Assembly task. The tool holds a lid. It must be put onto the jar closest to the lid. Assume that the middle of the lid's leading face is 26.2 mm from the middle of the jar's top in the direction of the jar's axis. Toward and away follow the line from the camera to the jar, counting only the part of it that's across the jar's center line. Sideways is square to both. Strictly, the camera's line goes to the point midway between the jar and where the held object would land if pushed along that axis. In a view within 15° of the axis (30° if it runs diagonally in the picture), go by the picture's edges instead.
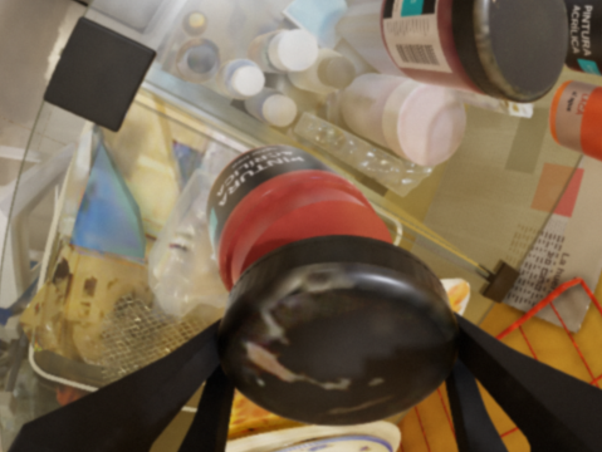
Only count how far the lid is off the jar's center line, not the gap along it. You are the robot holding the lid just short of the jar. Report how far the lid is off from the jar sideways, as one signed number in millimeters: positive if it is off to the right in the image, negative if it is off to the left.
-5.7 mm
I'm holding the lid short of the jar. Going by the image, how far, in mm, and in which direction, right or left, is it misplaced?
5.7 mm, left
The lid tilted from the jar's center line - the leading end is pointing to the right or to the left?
Right
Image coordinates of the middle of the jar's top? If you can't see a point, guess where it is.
(321, 279)
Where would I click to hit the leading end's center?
(338, 333)
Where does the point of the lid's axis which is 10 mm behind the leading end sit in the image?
(338, 357)
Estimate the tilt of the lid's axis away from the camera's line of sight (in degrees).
45.7
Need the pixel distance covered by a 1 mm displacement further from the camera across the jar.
2.1
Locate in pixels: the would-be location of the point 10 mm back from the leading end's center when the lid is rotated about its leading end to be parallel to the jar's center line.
(352, 354)
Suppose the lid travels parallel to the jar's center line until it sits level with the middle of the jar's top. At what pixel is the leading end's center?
(307, 286)
